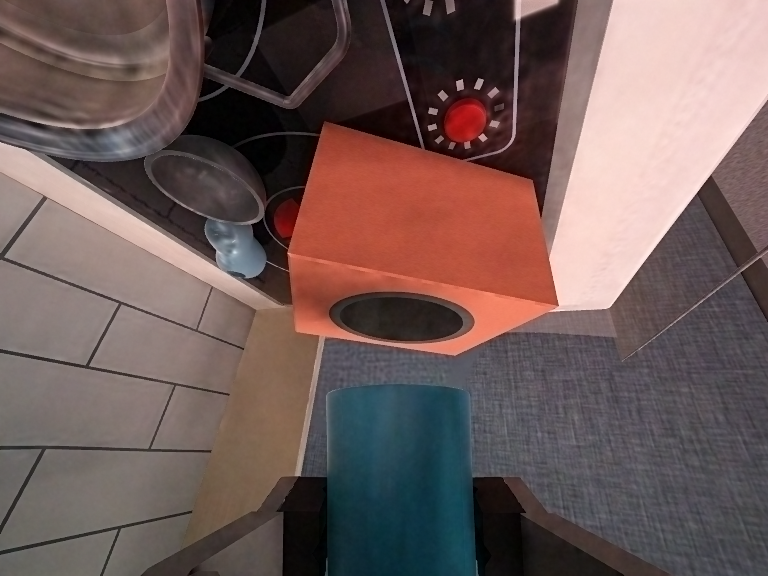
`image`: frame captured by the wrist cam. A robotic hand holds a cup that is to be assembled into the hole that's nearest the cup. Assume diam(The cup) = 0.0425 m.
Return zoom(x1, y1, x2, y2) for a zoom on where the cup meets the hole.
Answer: zoom(190, 116, 650, 576)
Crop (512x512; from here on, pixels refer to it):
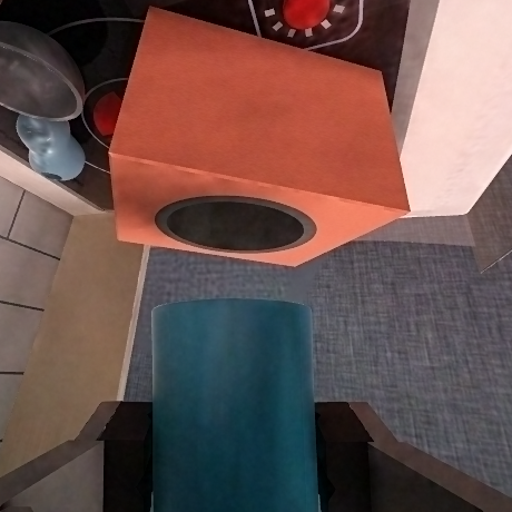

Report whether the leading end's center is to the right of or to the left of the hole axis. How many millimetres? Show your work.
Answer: Leading end at (230,311), hole at (234,230)
Gap along the axis ≈ 25.4 mm
Pushed straight in, it lands at (235,224)
Its miss has a component of 1.4 px right
Scale that way ≈ 3.17 px/mm
Offset = 1.4 / 3.17 = 0.4 mm
Answer: right, 0.4 mm

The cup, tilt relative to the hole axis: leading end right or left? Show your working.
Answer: Leading end at (230,311)
30 mm back along its center line: (233,450)
If it were straight, that would be at (222,449)
The difference has a component of 11.0 px right
At about 4.38 px/mm, that's 11.0 / 4.38 = 2.5 mm
Its tail end leans asin(2.5 / 30) = 5° that way, so its leading end points left
Answer: left

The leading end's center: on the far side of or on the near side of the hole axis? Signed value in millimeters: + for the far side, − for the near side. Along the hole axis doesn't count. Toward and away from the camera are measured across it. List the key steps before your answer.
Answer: Leading end at (230,311), hole at (234,230)
Gap along the axis ≈ 25.4 mm
Pushed straight in, it lands at (235,224)
Its miss has a component of 6.4 px to the near side
Scale that way ≈ 1.12 px/mm
Offset = 6.4 / 1.12 = 5.7 mm
Answer: -5.7

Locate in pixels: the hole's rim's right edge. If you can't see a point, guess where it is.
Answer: (302,235)

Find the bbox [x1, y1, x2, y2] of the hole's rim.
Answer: [167, 201, 304, 250]

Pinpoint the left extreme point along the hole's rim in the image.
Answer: (167,226)

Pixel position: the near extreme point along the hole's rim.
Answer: (235,202)

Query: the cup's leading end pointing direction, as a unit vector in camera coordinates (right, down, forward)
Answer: [0.00, -0.88, 0.47]

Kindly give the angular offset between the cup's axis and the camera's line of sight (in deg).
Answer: 83°

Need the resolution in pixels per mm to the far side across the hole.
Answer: 1.1

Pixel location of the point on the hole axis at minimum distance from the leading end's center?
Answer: (229,313)
